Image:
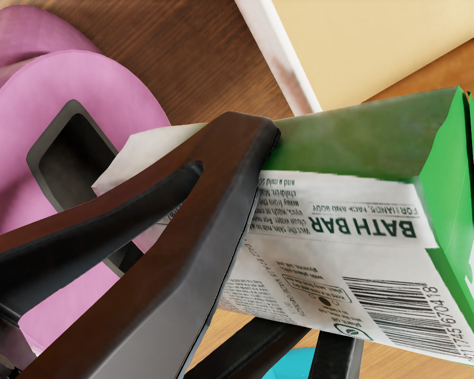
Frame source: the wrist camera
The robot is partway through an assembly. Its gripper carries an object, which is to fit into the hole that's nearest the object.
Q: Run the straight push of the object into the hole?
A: Not yet. Swing the object's tail end 4° toward the top of the picture and 15° further from the camera, pivoting on its leading end. Shift the object 7.6 mm toward the top of the picture and 3.1 mm further from the camera. Then guide it straight in.
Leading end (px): x=168, y=224
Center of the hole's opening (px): x=108, y=203
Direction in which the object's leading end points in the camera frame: [-0.72, 0.01, 0.70]
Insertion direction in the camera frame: [-0.87, 0.07, 0.49]
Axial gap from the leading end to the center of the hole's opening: 25.0 mm
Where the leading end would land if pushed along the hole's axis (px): x=103, y=227
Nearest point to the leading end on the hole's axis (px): x=172, y=198
